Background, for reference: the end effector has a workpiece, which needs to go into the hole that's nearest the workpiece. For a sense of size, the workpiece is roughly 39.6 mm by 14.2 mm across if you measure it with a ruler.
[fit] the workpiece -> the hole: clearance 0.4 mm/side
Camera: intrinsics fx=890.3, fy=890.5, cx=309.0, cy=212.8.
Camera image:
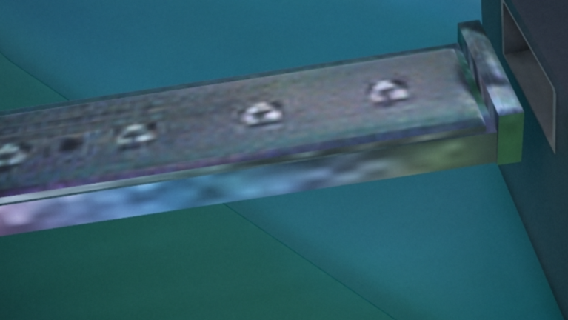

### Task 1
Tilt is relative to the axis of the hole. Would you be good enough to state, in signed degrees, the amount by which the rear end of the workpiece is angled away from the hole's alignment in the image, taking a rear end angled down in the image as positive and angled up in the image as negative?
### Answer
-2°
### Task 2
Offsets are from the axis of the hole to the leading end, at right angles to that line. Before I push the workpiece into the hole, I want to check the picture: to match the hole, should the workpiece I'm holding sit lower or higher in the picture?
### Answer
higher
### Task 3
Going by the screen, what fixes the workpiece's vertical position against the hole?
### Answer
Bring it higher
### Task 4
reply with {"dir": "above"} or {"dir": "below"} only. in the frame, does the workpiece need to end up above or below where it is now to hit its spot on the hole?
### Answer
{"dir": "above"}
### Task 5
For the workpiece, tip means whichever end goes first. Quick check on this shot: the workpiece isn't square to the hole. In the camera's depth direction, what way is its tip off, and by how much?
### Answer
Away from the camera, 2°
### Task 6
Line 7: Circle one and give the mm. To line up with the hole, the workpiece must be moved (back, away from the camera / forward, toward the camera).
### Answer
Forward, toward the camera, 3.7 mm
